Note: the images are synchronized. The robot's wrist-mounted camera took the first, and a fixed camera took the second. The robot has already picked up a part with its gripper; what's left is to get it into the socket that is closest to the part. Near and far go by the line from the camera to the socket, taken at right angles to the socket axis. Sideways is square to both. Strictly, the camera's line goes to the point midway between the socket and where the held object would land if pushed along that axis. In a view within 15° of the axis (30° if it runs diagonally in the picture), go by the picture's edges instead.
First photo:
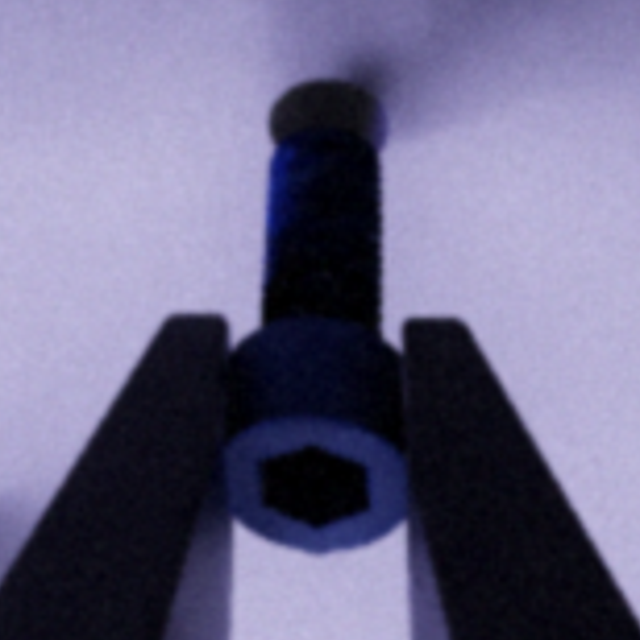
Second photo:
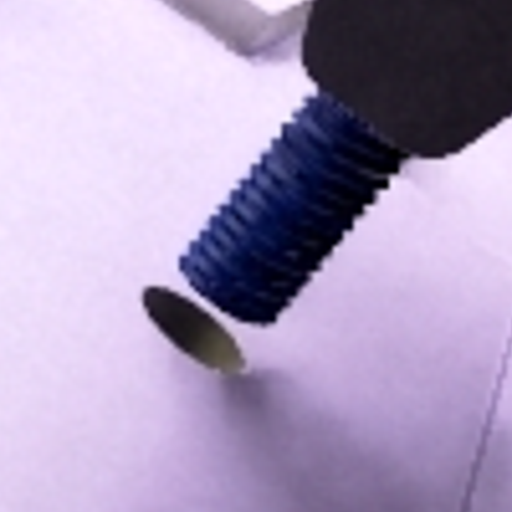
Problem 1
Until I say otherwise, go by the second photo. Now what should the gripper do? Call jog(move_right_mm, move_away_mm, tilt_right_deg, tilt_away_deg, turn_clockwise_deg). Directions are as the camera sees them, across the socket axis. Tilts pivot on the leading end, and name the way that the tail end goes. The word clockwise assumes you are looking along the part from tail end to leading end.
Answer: jog(0.0, -0.2, 0, 0, 0)
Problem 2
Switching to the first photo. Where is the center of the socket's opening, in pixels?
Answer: (328, 127)
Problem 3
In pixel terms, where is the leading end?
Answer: (325, 162)
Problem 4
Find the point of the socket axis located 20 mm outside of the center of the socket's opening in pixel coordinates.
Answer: (320, 331)
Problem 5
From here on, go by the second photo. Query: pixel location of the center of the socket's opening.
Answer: (194, 328)
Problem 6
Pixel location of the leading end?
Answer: (225, 291)
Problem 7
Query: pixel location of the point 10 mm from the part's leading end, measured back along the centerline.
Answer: (306, 190)
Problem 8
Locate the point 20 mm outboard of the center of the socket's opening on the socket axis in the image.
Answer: (360, 126)
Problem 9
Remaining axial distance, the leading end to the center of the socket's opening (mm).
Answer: 3.9 mm
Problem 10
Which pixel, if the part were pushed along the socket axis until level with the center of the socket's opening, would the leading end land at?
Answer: (194, 327)
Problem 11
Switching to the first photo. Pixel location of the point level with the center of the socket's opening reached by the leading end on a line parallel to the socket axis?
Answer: (326, 127)
